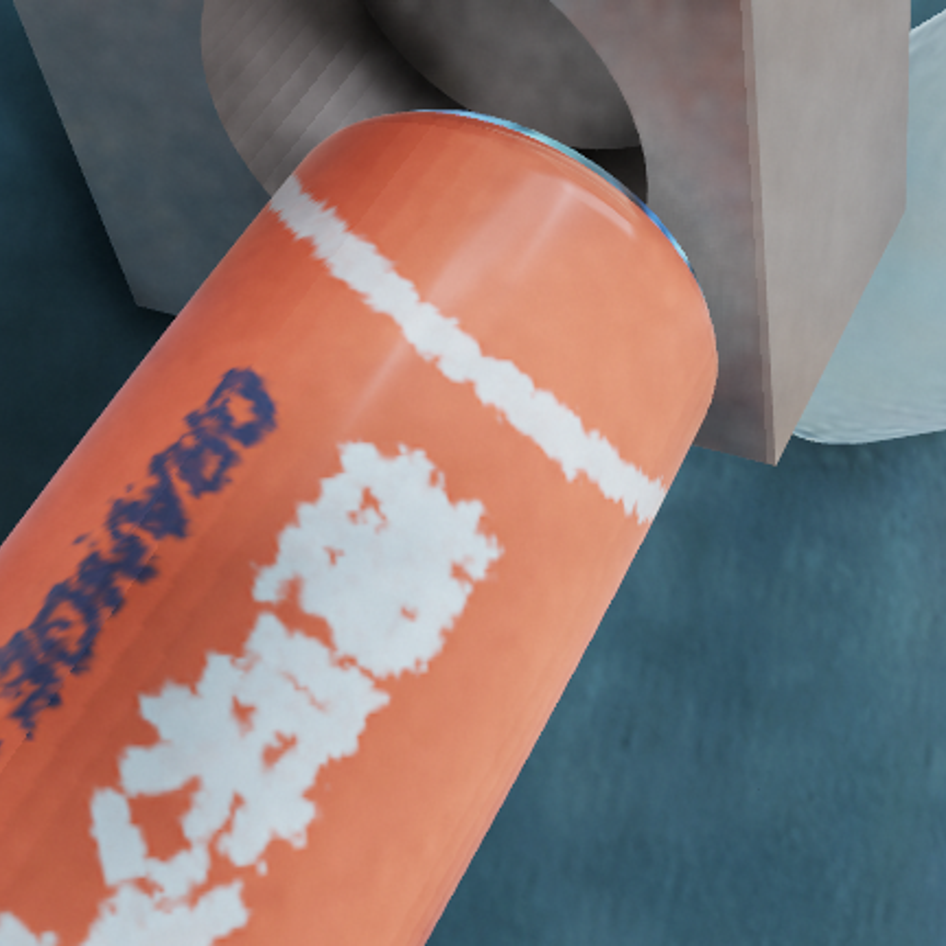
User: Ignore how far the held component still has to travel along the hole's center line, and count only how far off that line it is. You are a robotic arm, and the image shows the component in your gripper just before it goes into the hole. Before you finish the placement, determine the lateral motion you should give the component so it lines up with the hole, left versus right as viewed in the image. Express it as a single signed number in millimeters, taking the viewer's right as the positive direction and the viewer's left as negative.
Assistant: -18.7 mm
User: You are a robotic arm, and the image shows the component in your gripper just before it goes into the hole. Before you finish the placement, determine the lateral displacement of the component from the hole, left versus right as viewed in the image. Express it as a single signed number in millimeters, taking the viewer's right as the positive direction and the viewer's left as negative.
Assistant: +18.7 mm
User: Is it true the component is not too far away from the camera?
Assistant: No
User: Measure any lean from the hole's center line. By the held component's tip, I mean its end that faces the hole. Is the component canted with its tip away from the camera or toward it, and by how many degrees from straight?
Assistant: Tip toward the camera, 4°
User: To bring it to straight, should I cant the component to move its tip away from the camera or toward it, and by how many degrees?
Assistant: Tip away from the camera, 4°
